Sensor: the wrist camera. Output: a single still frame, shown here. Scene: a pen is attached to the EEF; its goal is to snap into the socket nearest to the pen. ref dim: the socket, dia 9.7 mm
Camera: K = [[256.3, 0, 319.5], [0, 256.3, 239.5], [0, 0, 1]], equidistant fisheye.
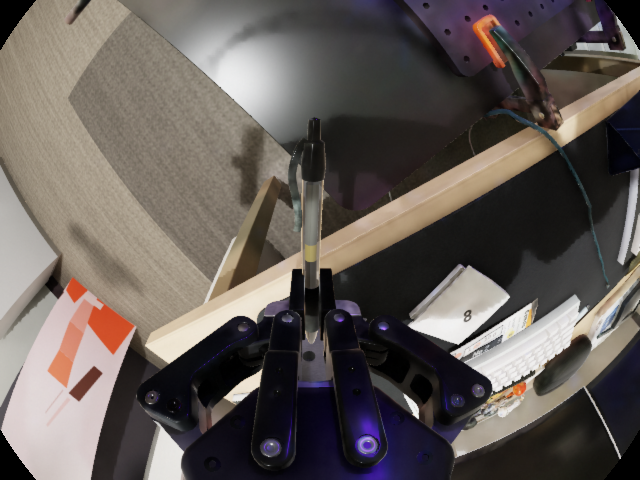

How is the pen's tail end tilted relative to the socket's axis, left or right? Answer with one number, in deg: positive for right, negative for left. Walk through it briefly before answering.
Leading end at [311, 341]
50 mm back along its center line: [311, 290]
If it were straight, that would be at [310, 290]
The difference has a component of 1.5 px right
At about 1.72 px/mm, that's 1.5 / 1.72 = 0.9 mm
Its tail end leans asin(0.9 / 50) = 1° that way, so its leading end points left
=> 1
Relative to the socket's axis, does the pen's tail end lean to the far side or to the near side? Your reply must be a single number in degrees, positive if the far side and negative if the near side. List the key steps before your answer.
Leading end at [311, 341]
50 mm back along its center line: [311, 290]
If it were straight, that would be at [310, 290]
The difference has a component of 0.2 px to the far side
At about 1.14 px/mm, that's 0.2 / 1.14 = 0.2 mm
Its tail end leans asin(0.2 / 50) = 0° that way
=> 0
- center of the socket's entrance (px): [308, 356]
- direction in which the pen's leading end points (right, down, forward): [-0.03, 0.86, 0.51]
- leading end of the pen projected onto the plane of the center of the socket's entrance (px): [311, 354]
